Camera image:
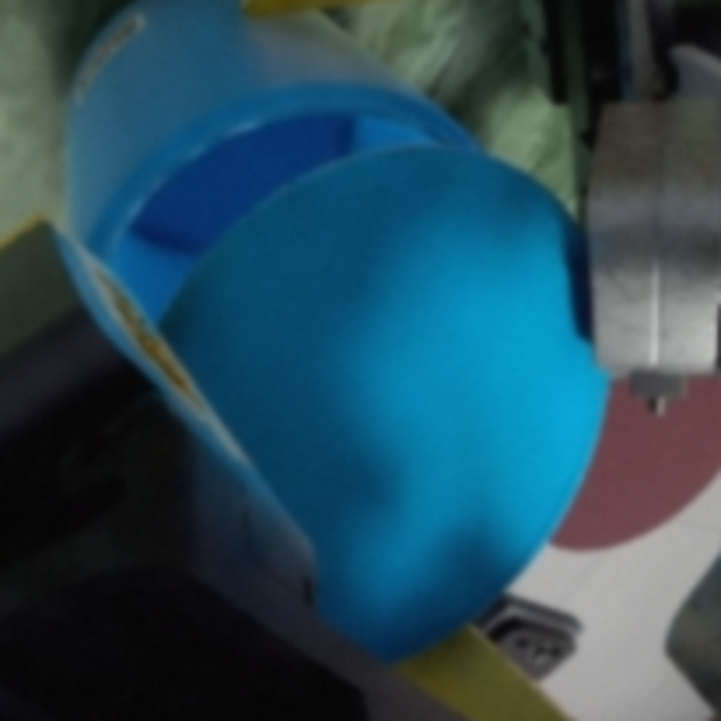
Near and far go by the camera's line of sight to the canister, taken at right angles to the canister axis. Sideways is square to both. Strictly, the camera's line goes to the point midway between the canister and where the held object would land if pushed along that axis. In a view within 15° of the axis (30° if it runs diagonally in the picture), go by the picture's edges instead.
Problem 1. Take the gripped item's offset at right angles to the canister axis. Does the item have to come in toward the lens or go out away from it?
in

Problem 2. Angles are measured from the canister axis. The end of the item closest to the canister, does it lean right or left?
It leans left.

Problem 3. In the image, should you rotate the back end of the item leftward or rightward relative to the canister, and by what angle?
Leftward, 18°

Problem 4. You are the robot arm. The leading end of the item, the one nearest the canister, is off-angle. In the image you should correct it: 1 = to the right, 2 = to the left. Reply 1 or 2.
1

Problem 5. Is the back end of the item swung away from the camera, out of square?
No

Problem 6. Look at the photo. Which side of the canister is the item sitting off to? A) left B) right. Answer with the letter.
B
